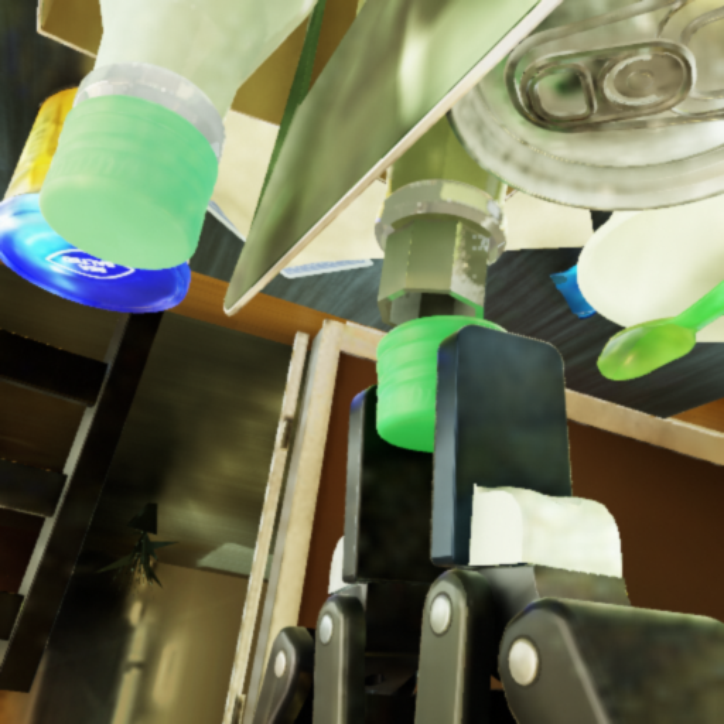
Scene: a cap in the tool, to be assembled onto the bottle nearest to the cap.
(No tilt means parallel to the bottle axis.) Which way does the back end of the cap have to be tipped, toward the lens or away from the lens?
Toward the lens
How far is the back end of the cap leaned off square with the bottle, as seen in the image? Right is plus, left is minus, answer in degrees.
6.5°
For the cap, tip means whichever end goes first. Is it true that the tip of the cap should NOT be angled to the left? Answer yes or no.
yes
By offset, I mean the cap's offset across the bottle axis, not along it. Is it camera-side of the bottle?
No.
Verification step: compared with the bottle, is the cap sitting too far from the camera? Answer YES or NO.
YES
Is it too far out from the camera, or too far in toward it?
Too far out from the camera, 2.4 mm.
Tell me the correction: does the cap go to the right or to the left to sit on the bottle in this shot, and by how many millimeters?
To the left, 3.4 millimeters
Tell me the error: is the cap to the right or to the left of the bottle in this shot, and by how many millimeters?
To the right, 3.4 millimeters
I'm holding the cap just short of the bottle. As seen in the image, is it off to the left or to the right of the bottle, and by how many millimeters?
To the right, 3.4 mm
